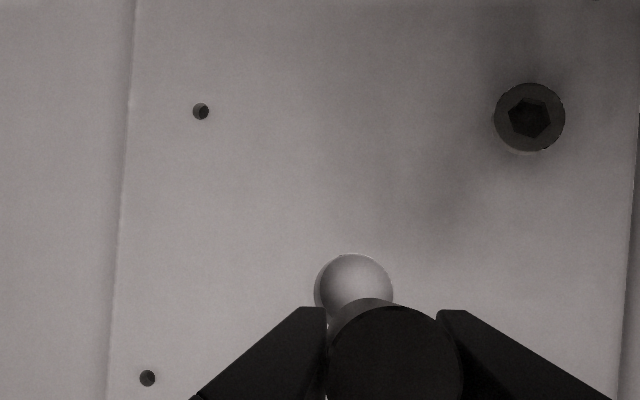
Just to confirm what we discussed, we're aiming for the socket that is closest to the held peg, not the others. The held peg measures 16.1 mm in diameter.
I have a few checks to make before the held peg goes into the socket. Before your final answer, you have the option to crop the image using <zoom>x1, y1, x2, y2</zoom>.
<zoom>210, 140, 470, 400</zoom>
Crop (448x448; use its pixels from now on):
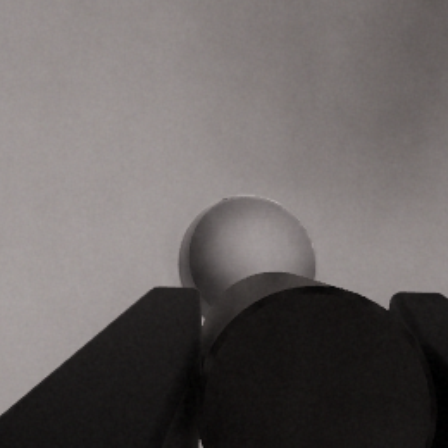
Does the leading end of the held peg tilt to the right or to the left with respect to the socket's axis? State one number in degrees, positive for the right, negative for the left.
-9
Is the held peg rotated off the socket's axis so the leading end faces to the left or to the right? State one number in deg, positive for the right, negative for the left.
-9
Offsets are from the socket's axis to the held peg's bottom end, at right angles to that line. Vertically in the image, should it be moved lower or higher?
Higher
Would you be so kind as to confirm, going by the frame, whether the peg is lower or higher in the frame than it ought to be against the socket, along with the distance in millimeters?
Lower, 6 mm
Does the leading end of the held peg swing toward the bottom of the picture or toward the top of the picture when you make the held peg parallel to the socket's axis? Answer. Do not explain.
Up
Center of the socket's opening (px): x=246, y=264
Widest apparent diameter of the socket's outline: 138 px
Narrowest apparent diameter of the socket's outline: 134 px
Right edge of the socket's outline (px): x=315, y=265
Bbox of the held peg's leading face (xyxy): [198, 271, 352, 427]
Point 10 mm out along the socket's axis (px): x=236, y=274
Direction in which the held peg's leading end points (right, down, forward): [0.01, 0.11, 0.99]
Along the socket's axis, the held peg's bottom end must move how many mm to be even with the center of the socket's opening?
Can't tell exactly from nearly end-on: about 11 to 28 mm. A side view would help.
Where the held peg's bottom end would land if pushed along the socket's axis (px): x=296, y=312
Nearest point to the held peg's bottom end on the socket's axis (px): x=217, y=292
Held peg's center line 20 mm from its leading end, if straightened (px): x=253, y=389
